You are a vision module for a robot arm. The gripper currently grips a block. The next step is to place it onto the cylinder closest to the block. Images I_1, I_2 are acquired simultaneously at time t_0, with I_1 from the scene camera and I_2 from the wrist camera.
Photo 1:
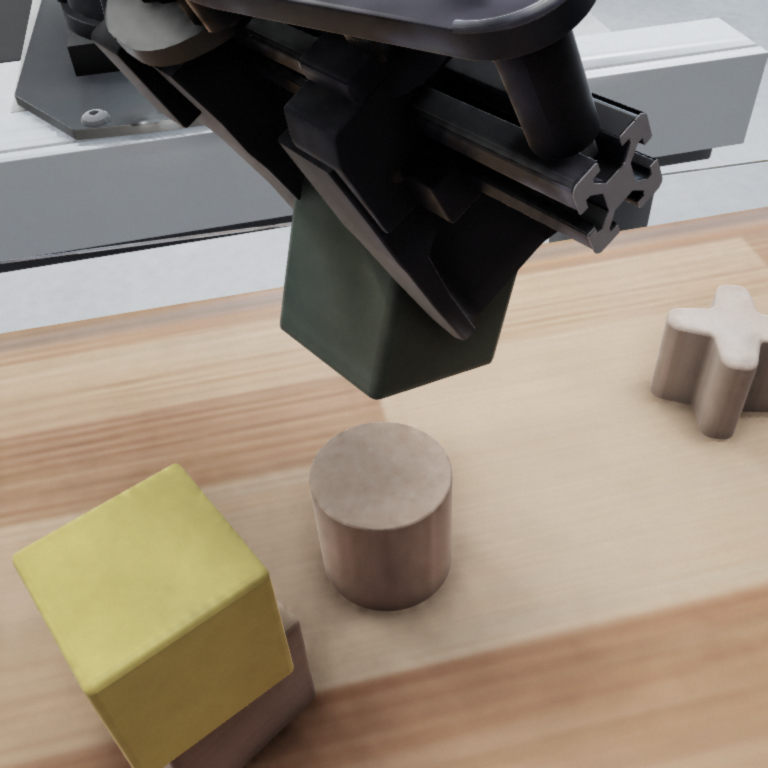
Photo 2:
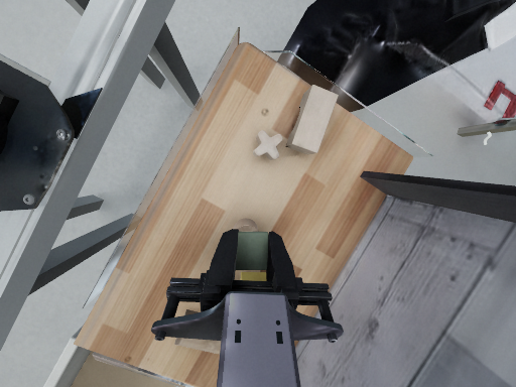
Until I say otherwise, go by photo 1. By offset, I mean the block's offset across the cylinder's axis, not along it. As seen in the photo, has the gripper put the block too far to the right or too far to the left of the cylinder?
It has put it too far to the right.
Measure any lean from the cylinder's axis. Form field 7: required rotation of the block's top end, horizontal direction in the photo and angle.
Left, 12.4°
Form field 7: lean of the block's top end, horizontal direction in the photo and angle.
Right, 12.4°
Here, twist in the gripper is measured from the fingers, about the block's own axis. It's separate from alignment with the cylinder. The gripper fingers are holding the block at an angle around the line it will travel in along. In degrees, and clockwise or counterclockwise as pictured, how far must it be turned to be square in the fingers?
2.1 degrees, clockwise
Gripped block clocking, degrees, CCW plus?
+2.1°
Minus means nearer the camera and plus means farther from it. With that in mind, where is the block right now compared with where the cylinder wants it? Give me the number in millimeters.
+1.7 mm
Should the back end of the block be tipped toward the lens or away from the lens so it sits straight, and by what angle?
Toward the lens, 11.1°
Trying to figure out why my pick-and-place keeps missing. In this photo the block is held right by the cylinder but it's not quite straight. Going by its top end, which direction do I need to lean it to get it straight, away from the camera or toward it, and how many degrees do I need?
Toward the camera, 11.1°
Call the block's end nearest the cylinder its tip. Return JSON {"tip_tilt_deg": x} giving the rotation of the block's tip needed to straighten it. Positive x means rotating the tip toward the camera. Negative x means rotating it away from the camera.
{"tip_tilt_deg": -11.1}
